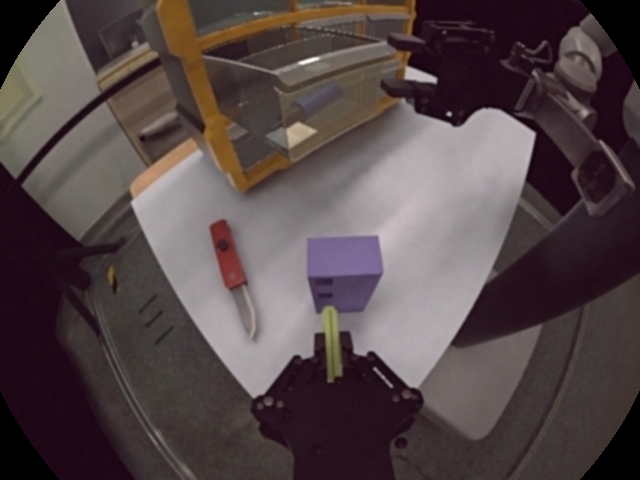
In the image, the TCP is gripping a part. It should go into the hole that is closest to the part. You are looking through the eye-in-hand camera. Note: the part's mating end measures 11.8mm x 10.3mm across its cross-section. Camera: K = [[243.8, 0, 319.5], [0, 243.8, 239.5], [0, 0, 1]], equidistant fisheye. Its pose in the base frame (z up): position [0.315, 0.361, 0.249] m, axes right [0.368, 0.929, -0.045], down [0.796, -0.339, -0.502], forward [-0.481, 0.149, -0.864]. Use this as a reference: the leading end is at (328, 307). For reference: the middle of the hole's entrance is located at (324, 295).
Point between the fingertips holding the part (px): (332, 336)
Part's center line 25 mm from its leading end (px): (330, 339)
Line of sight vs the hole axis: 73 degrees
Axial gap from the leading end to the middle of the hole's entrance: 10 mm
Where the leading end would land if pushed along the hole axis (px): (328, 295)
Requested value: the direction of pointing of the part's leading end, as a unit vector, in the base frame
[-0.94, 0.34, 0.02]
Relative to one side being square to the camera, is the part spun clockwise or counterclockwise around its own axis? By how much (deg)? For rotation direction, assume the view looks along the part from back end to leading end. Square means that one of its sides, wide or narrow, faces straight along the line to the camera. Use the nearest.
Hard to tell from this view: somewhere between 34 degrees clockwise and 4 degrees clockwise. I'd look again from closer, or from another side.
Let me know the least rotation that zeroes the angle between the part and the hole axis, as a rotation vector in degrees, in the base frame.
[0, -1, -1]
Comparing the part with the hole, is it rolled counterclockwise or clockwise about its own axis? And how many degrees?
Hard to tell from this view: probably between 31 degrees clockwise and 1 degree clockwise. A closer look or another angle would help.
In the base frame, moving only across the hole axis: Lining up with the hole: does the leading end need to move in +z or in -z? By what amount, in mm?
Hard to tell from this view: somewhere between 3 mm -z and 9 mm +z. A closer look or another angle would help.
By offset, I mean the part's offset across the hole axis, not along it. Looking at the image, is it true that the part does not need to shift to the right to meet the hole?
Yes
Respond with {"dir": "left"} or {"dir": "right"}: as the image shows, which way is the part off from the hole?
{"dir": "right"}
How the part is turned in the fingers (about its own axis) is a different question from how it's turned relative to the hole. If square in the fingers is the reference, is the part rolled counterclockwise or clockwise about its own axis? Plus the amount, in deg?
Unclear from this view: somewhere between 24 degrees clockwise and 7 degrees counterclockwise. A closer look or another angle would help.
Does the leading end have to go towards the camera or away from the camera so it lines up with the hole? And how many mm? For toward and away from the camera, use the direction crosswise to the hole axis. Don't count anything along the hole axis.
Unclear from this view: somewhere between 9 mm towards and 3 mm away. A closer look or another angle would help.
